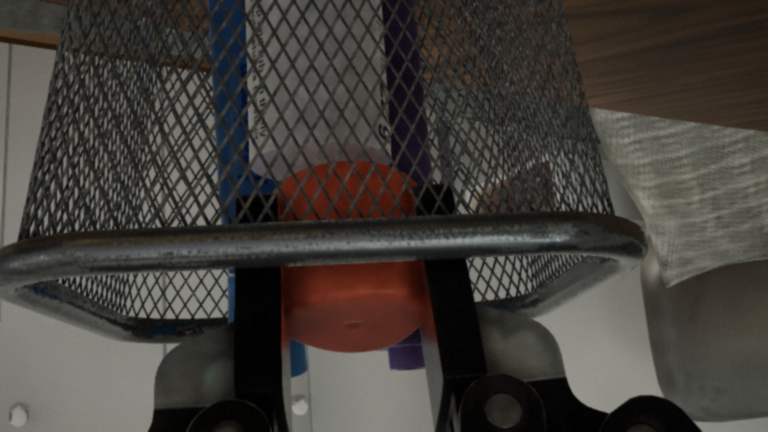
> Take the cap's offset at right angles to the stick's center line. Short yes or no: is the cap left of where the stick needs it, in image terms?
No

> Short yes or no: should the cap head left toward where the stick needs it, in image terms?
Yes

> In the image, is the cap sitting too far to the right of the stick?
Yes

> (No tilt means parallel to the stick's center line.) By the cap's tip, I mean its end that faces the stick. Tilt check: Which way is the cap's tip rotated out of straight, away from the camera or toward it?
The tip is rotated 17° away from the camera.

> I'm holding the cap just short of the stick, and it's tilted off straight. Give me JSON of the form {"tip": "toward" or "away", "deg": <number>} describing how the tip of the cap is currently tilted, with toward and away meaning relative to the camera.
{"tip": "away", "deg": 17}
